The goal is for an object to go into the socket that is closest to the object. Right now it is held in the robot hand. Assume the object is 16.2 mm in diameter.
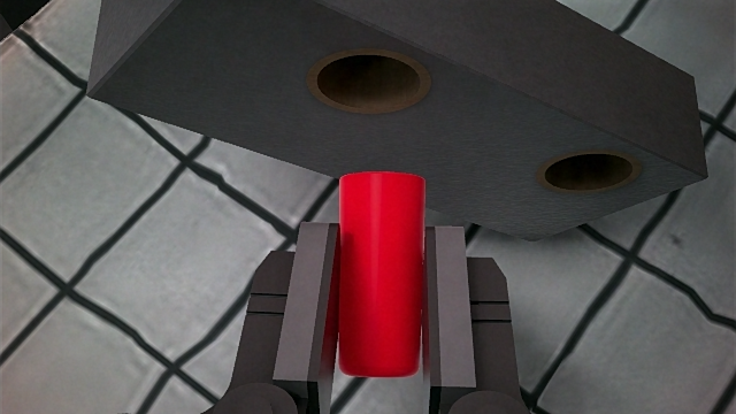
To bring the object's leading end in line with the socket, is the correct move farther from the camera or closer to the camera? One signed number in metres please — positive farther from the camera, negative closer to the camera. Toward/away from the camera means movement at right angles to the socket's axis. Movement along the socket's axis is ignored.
-0.0101

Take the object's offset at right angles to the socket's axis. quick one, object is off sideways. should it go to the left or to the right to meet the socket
to the left

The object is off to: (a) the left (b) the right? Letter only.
b

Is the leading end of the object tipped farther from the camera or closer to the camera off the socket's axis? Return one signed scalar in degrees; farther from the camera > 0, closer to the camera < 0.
-14.9
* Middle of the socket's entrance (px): (368, 83)
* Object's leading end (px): (382, 179)
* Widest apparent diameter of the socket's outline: 103 px
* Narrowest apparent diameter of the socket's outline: 54 px
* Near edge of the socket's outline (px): (368, 54)
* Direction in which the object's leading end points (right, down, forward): [0.02, -0.99, 0.14]
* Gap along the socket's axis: 0.0148 m
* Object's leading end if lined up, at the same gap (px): (367, 155)
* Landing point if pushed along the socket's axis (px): (383, 110)
